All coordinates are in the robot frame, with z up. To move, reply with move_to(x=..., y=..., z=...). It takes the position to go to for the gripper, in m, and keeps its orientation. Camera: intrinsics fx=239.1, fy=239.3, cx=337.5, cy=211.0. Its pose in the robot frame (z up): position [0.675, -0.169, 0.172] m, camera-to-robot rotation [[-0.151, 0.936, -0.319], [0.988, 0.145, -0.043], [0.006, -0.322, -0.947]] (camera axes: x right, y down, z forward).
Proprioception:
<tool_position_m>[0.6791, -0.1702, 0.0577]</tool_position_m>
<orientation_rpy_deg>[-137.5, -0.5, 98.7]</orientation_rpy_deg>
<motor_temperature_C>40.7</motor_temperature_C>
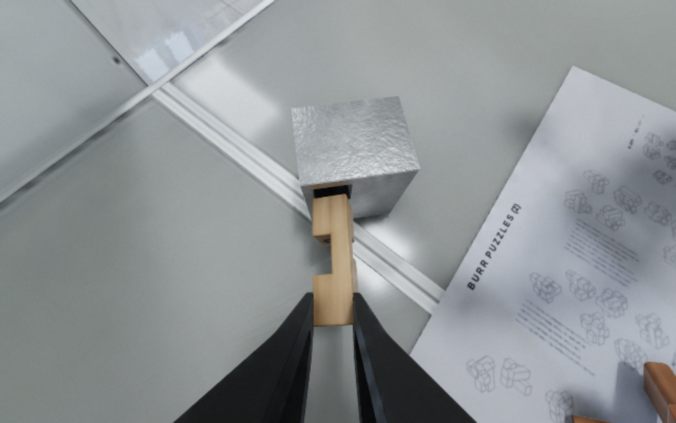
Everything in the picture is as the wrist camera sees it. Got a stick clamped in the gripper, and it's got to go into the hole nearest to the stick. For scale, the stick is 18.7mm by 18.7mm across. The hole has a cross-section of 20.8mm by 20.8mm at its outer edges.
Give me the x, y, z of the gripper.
[0.6791, -0.1702, 0.0577]
